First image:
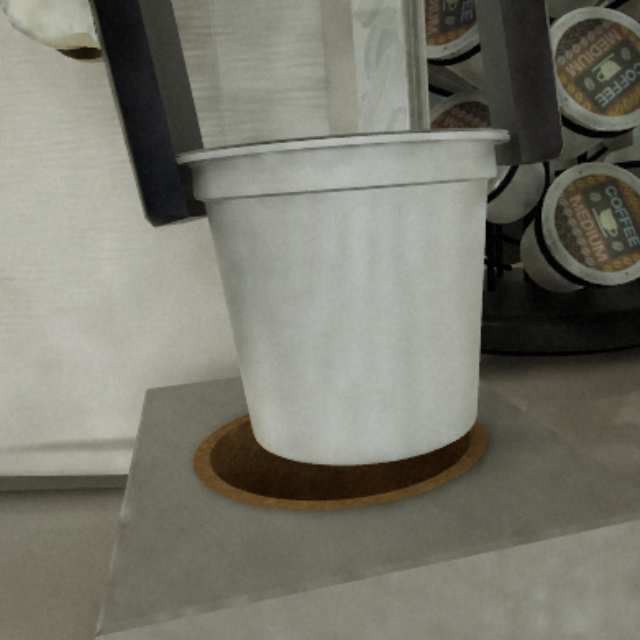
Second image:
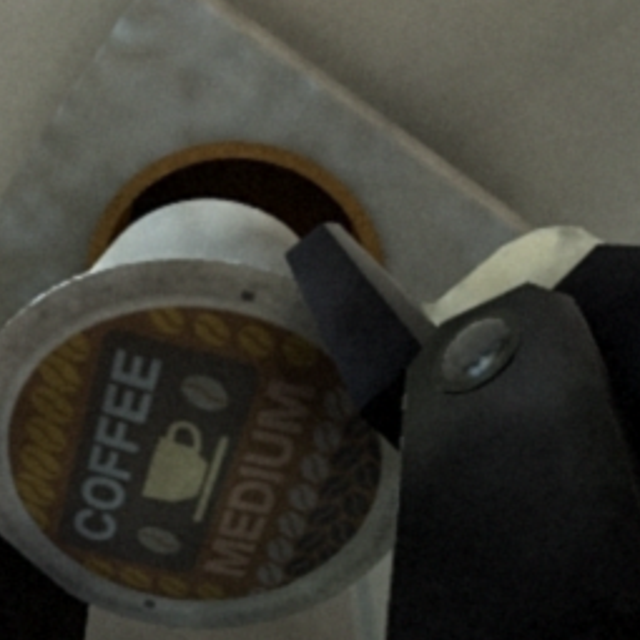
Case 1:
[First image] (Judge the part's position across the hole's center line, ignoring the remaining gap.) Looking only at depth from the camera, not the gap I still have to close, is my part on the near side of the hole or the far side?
It's on the near side.
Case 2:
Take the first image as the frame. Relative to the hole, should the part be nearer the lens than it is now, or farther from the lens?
Farther
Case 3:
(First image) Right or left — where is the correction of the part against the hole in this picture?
Left
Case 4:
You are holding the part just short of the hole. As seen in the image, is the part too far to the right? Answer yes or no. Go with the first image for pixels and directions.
Yes
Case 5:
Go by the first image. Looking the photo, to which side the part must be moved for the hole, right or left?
Left
